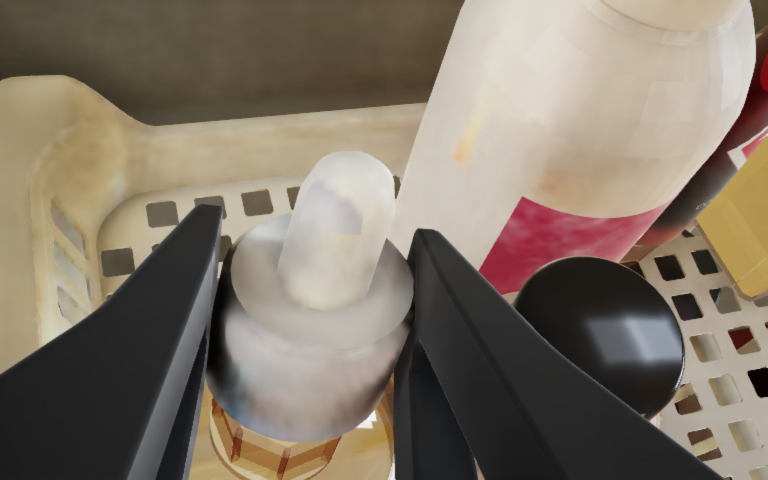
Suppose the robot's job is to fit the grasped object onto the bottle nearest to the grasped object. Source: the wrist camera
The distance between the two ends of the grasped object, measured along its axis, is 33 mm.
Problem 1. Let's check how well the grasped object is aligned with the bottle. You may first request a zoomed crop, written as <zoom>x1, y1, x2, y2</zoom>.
<zoom>80, 10, 510, 440</zoom>
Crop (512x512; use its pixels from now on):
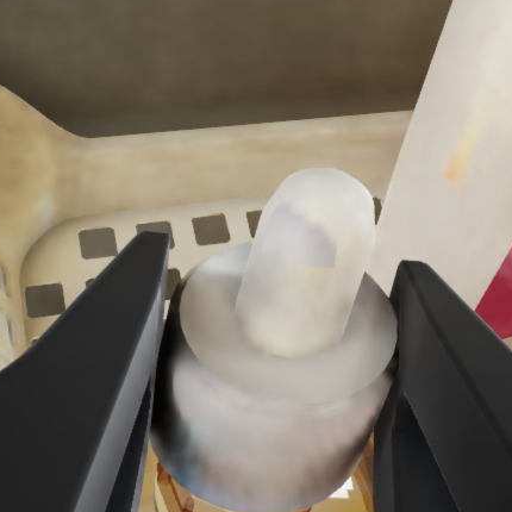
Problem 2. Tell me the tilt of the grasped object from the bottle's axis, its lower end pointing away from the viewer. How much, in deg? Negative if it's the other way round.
-15
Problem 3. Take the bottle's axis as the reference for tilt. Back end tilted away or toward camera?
away
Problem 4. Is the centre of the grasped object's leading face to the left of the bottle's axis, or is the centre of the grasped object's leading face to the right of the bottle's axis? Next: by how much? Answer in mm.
1 mm right
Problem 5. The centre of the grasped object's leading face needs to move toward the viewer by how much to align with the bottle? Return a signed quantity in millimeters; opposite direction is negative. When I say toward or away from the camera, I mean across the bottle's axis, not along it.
1
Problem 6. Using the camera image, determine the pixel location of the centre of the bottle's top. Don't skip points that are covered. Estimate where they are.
(246, 446)
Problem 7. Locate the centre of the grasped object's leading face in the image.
(258, 417)
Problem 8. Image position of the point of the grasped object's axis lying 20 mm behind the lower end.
(284, 294)
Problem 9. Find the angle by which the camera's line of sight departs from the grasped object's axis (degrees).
37
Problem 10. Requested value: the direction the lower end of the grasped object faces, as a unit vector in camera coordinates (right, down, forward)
[-0.20, 0.70, 0.69]
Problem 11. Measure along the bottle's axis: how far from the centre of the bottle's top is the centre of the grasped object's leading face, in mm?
6 mm
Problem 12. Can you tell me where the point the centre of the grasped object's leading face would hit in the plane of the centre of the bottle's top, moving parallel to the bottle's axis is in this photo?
(254, 435)
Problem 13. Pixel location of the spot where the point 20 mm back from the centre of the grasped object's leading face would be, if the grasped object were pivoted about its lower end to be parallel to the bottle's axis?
(279, 338)
